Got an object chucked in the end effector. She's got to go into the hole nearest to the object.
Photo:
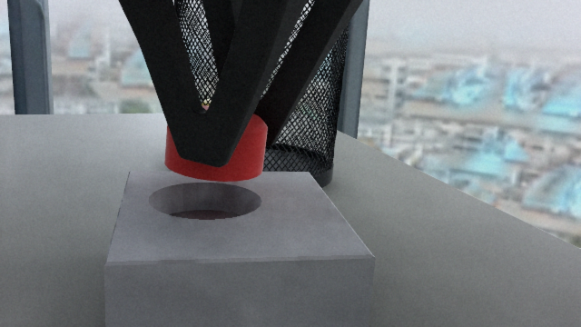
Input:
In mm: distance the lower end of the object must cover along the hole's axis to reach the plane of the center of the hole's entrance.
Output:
8 mm
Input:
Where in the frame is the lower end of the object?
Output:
[214, 165]
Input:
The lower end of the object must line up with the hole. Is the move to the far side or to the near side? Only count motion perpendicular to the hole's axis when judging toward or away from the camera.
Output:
Near side
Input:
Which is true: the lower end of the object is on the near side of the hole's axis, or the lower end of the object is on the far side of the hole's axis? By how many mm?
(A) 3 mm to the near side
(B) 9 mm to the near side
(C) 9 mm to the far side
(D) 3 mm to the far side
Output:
C
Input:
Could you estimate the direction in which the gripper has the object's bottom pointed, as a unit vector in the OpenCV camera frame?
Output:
[-0.13, 0.95, 0.28]
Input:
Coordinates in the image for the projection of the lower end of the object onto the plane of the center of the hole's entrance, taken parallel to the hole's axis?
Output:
[213, 190]
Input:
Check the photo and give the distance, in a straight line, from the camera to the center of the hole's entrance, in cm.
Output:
17.4 cm
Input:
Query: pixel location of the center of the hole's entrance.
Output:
[205, 199]
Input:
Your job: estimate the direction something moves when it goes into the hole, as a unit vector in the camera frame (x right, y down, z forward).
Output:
[-0.06, 0.96, 0.26]
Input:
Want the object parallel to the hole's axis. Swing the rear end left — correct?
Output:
Yes
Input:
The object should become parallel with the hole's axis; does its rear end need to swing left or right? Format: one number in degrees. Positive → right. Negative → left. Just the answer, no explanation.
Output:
-4
